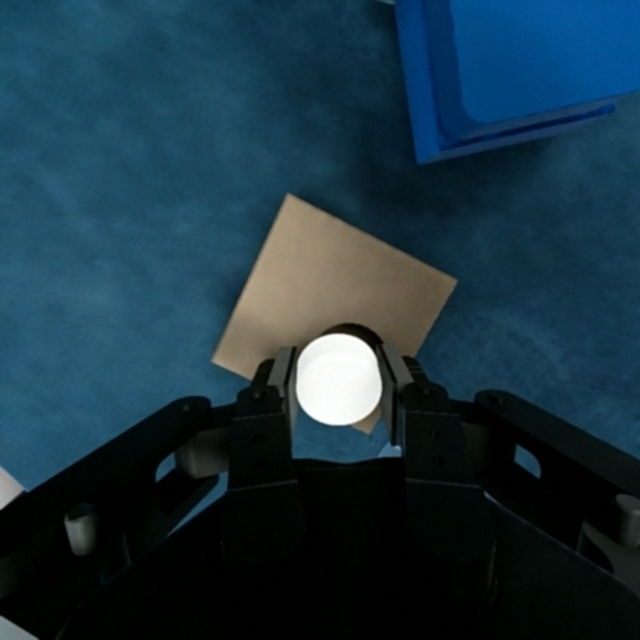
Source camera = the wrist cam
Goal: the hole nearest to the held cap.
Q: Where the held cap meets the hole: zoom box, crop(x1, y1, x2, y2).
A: crop(280, 280, 450, 450)
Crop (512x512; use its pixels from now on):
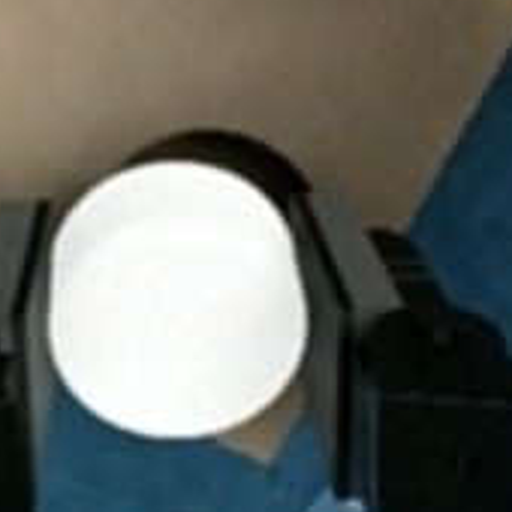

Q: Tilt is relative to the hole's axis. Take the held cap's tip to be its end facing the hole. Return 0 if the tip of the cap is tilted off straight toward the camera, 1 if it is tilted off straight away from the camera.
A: 0

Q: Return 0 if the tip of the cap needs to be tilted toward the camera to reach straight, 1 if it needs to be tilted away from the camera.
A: 1

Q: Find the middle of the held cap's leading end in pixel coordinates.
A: (172, 273)

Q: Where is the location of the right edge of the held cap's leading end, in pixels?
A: (294, 256)

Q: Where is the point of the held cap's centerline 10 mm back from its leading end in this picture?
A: (176, 313)

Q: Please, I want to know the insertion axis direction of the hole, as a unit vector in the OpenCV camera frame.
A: [0.00, -0.23, 0.97]

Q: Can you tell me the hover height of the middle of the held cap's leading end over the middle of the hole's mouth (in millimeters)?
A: 9.2

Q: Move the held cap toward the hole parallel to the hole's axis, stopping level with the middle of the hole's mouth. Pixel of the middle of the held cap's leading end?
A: (170, 249)

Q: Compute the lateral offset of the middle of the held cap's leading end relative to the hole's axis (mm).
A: 4.8

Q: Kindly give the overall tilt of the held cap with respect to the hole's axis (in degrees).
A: 10
